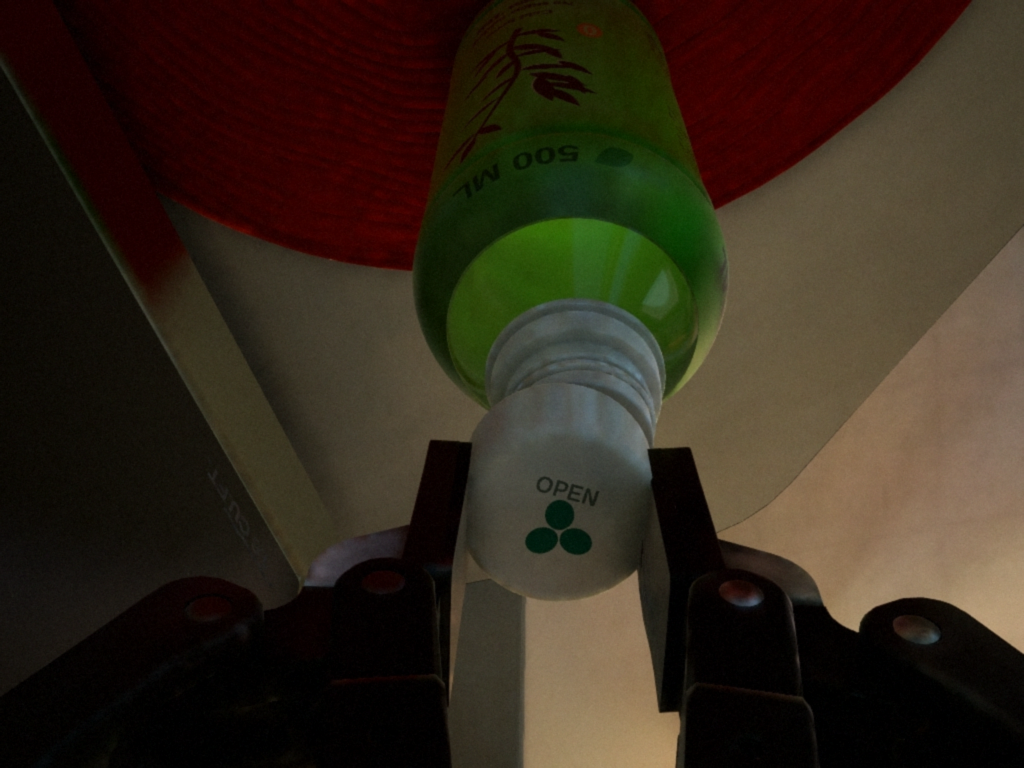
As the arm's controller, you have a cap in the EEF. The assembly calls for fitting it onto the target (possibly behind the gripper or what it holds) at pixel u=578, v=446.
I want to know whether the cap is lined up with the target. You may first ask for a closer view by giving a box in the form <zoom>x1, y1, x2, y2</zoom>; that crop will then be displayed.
<zoom>330, 260, 710, 640</zoom>
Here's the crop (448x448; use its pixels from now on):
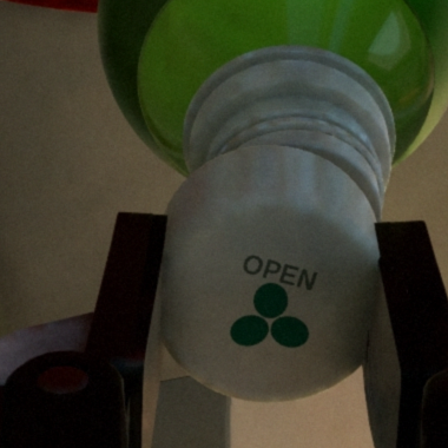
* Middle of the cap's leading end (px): (268, 243)
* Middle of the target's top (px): (292, 219)
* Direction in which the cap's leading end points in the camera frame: [0.03, -0.38, 0.93]
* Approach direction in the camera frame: [0.02, -0.54, 0.84]
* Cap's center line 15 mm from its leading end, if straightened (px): (270, 314)
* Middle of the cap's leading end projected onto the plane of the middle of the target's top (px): (268, 220)
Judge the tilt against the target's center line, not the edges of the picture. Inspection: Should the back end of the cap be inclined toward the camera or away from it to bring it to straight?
The back end should be inclined 10° away from the camera.
